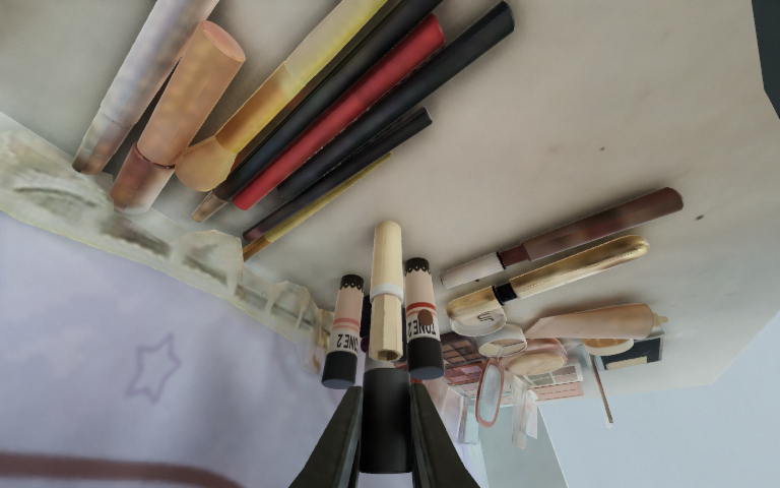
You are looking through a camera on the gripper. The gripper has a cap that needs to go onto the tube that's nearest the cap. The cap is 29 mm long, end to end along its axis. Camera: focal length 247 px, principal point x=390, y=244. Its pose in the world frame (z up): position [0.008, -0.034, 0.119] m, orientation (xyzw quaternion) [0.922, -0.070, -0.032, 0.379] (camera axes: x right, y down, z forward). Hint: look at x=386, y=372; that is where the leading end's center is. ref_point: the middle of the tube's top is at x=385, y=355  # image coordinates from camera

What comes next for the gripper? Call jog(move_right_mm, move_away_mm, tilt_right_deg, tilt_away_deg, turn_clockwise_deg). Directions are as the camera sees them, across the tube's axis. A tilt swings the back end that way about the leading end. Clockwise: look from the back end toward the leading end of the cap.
jog(-0.5, -0.1, -1, -7, 0)

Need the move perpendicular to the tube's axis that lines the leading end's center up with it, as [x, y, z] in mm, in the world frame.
[-0.5, 0.1, 0.0]

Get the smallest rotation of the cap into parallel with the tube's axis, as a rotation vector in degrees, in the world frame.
[-7, 0, 0]
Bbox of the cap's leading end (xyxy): [363, 367, 409, 377]
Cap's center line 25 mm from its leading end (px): x=386, y=455

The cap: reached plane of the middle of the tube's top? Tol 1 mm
No
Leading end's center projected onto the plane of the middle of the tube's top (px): x=386, y=355
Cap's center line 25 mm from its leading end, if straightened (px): x=385, y=454
